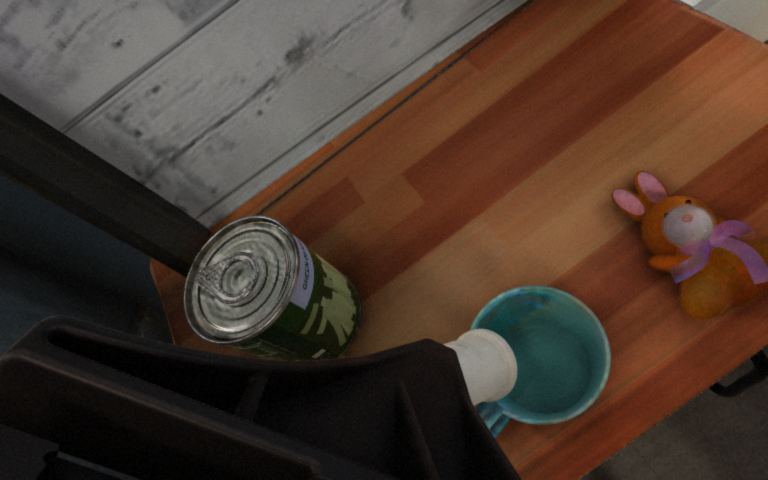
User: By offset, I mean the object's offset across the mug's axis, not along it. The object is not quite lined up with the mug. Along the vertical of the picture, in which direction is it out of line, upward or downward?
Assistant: Downward
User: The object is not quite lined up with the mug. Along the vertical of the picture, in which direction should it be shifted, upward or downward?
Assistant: Upward
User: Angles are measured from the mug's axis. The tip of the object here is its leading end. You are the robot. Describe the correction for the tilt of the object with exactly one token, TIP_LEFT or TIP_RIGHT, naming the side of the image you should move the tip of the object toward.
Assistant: TIP_LEFT
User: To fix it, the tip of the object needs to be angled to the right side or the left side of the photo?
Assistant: It needs to be angled to the left side.
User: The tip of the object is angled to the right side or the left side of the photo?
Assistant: It is angled to the right side.
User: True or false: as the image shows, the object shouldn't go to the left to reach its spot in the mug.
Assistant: True
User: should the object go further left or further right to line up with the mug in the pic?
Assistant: further right
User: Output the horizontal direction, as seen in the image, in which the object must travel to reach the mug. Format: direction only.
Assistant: right
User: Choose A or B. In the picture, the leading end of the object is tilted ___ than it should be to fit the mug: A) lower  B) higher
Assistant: B
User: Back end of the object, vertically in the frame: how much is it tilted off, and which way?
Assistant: 20°, down
